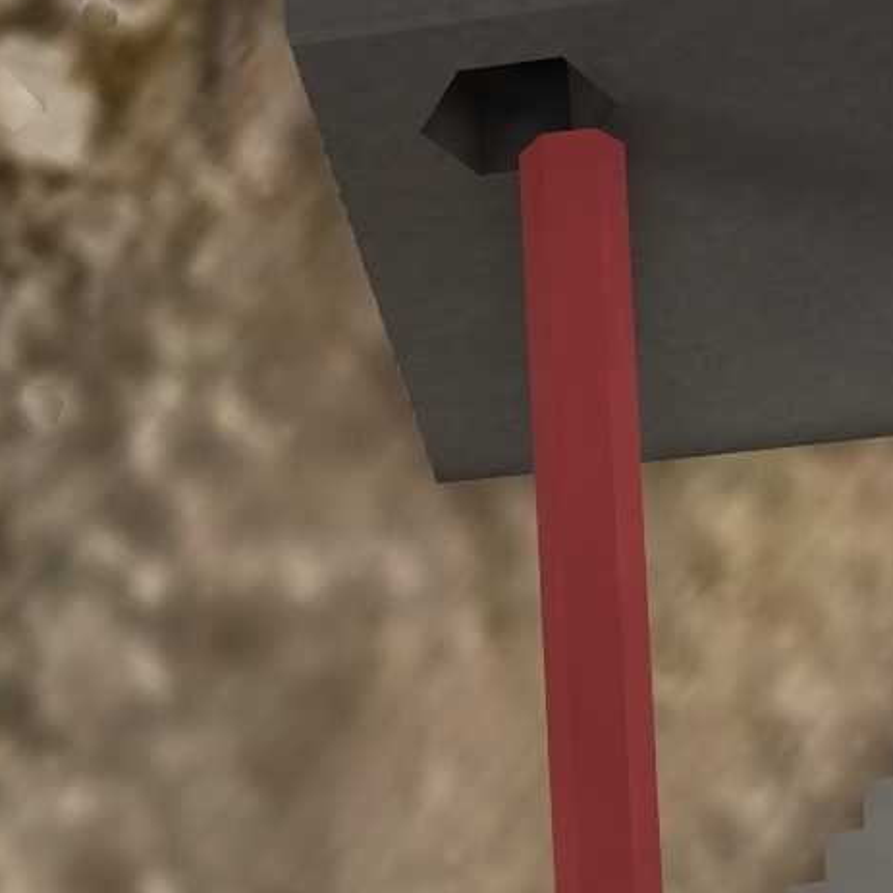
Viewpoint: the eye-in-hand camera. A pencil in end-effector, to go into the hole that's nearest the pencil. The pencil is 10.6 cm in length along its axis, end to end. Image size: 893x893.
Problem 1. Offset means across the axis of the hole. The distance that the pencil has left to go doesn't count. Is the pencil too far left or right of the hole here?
right
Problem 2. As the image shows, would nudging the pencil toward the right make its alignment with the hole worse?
Yes
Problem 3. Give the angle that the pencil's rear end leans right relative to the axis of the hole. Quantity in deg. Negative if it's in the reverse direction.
-1
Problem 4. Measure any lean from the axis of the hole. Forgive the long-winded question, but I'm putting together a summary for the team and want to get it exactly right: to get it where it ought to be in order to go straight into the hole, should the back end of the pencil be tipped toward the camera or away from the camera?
Toward
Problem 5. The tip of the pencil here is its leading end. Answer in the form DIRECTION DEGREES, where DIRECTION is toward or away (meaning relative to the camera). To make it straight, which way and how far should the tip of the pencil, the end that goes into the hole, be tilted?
away 10
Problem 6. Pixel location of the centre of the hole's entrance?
[518, 118]
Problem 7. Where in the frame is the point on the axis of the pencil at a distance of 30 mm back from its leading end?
[597, 672]
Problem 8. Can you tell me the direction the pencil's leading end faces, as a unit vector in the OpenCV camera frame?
[-0.05, -1.00, 0.04]
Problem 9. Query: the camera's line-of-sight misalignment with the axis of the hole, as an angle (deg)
57°
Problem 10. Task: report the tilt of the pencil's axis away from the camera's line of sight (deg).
68°
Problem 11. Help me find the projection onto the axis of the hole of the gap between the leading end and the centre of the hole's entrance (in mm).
2.2 mm
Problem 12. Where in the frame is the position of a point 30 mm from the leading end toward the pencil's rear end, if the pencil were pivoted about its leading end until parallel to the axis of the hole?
[608, 649]
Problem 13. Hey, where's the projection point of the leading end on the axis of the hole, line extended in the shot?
[521, 152]
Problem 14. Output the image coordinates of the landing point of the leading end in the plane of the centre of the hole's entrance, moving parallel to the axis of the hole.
[568, 115]
